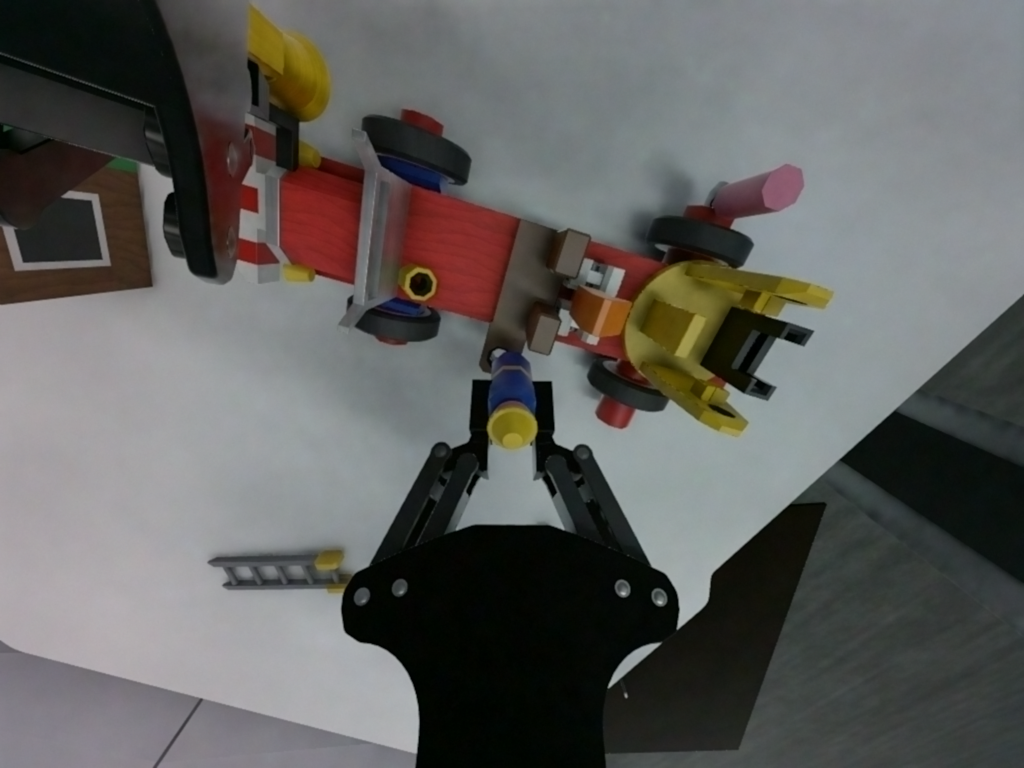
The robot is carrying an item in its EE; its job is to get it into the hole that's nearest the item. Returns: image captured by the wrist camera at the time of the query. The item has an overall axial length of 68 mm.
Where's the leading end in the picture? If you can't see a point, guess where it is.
(511,355)

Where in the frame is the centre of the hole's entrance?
(499,358)

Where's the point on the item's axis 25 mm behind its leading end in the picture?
(511,378)

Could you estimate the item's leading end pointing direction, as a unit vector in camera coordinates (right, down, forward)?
[-0.01, -0.44, 0.90]

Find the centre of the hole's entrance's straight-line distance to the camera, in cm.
16.3 cm

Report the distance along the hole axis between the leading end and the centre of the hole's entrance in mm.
4.4 mm

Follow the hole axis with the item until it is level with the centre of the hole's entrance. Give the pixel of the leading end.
(511,352)

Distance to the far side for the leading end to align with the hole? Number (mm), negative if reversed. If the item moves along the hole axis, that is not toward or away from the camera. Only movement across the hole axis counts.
3.7

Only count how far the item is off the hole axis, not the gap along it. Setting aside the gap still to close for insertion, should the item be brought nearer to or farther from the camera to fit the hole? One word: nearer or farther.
farther

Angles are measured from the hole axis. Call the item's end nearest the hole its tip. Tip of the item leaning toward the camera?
Yes

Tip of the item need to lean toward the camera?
No

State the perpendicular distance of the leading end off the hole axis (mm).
6.6
